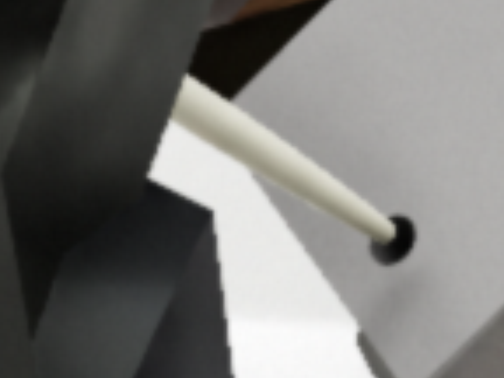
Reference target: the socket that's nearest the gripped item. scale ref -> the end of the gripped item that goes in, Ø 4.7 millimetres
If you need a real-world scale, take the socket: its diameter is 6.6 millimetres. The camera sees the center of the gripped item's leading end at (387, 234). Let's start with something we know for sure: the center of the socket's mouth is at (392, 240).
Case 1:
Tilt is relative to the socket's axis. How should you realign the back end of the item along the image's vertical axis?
Tilt it up
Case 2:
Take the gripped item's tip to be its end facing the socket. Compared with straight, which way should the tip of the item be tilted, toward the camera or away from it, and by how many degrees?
Toward the camera, 6°
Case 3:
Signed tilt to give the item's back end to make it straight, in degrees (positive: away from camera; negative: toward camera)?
+6°
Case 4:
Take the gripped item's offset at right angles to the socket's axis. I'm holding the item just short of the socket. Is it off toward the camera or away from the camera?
It's off toward the camera.
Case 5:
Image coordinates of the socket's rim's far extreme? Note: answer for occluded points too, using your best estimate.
(376, 227)
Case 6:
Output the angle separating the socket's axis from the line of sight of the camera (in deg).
45°
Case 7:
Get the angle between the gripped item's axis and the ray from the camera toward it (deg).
39°
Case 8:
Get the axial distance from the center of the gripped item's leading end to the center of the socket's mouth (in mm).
5.1 mm
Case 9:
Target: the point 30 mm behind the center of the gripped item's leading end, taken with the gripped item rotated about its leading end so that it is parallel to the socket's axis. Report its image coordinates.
(228, 105)
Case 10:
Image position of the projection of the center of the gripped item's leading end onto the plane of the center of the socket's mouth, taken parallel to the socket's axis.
(412, 254)
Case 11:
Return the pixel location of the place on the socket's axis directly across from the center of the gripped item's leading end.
(367, 219)
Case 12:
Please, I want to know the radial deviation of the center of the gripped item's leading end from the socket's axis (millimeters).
3.9 mm
